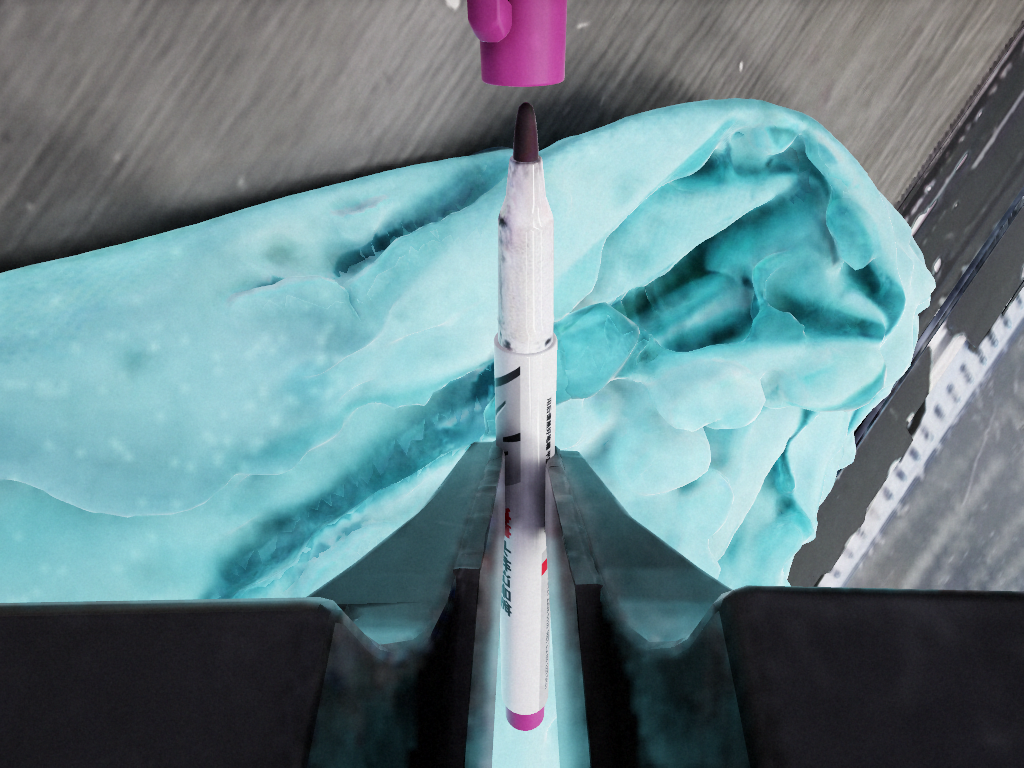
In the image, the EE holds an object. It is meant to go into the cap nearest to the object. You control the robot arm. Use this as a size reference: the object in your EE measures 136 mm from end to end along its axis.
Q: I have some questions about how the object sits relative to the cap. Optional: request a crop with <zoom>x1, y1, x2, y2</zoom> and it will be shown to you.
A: <zoom>360, 40, 650, 330</zoom>
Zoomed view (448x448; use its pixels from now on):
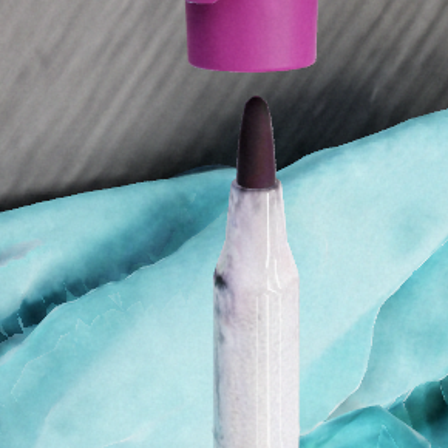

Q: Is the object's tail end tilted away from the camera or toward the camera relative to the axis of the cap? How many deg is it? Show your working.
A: Leading end at (256, 97)
30 mm back along its center line: (255, 405)
If it were straight, that would be at (256, 423)
The difference has a component of 15.4 px away from the camera
At about 3.91 px/mm, that's 15.4 / 3.91 = 3.9 mm
Its tail end leans asin(3.9 / 30) = 7° that way, so its leading end points toward the camera
=> away, 7°

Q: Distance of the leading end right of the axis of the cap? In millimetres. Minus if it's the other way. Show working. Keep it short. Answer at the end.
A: Leading end at (256, 97), cap at (251, 63)
Gap along the axis ≈ 2.7 mm
Pushed straight in, it lands at (256, 63)
Its miss has a component of 4.6 px right
Scale that way ≈ 11.89 px/mm
Offset = 4.6 / 11.89 = 0.4 mm
=> 0.4

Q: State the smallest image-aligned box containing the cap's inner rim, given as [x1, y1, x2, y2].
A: [198, 56, 305, 71]

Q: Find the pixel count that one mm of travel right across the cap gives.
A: 11.9

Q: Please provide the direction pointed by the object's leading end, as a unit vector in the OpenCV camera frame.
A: [-0.01, -0.82, -0.57]

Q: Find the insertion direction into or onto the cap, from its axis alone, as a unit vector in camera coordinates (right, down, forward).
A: [-0.01, -0.89, -0.46]

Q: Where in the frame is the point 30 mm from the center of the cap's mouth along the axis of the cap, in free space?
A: (252, 397)
